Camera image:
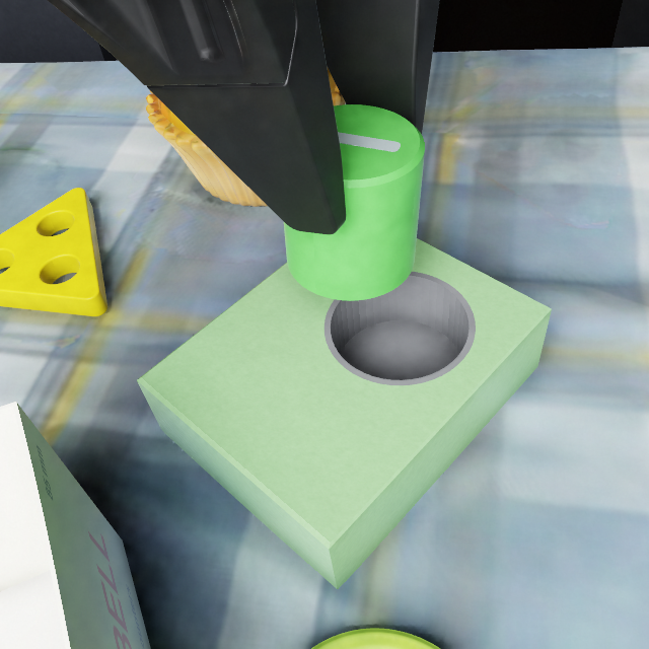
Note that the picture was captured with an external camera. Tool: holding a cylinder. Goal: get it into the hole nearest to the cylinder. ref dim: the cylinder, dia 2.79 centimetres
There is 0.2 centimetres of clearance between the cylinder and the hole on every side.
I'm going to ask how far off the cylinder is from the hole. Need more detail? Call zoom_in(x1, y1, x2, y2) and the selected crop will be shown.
zoom_in(230, 110, 580, 460)
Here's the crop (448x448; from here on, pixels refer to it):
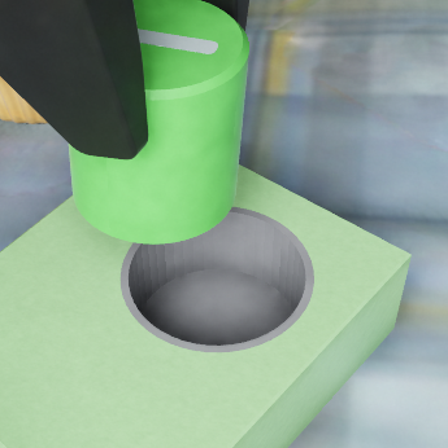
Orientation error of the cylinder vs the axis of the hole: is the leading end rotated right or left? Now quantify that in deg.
Left, 4°
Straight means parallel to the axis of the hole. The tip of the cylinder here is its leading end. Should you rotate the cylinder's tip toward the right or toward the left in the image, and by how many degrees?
Toward the right, 4°
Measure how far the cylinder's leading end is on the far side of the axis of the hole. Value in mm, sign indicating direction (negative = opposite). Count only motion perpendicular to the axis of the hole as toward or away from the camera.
6.0
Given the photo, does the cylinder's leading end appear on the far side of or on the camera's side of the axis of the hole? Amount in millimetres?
Far side, 6.0 mm
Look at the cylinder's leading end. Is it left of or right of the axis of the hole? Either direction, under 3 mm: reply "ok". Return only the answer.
Left
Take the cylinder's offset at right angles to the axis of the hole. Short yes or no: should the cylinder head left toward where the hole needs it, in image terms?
No
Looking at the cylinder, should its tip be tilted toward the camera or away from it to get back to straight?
away
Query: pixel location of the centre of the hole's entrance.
[216, 274]
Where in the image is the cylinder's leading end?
[154, 191]
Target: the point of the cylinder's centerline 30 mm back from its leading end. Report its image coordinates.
[154, 38]
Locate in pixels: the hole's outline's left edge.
[128, 278]
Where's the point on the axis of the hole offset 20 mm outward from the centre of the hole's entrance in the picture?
[215, 195]
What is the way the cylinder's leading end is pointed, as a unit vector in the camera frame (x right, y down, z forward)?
[0.03, 0.68, 0.73]
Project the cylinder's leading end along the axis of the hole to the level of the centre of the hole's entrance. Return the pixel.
[159, 252]
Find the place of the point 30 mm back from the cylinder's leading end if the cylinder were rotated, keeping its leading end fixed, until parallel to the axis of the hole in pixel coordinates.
[141, 44]
